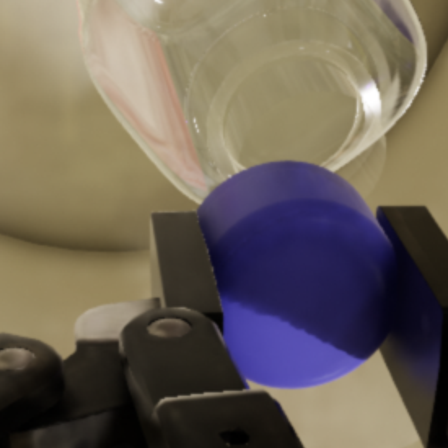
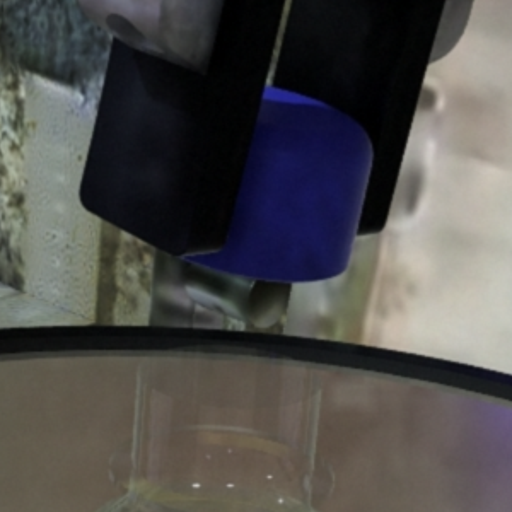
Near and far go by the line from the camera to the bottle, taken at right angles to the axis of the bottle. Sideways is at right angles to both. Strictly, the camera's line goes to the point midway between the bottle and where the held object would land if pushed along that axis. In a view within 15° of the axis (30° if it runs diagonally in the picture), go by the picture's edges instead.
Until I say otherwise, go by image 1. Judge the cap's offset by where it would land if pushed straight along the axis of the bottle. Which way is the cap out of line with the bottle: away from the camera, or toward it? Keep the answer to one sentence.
It is out of line away from the camera.
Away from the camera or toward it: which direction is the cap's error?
Away from the camera.
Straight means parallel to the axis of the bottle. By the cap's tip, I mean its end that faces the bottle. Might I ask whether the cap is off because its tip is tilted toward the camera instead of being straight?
No
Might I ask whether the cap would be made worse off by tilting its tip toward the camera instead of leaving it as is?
No
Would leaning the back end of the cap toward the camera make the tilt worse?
Yes
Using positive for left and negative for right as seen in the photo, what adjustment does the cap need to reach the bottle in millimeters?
-11.1 mm
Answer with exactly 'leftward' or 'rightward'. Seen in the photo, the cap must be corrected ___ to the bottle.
rightward
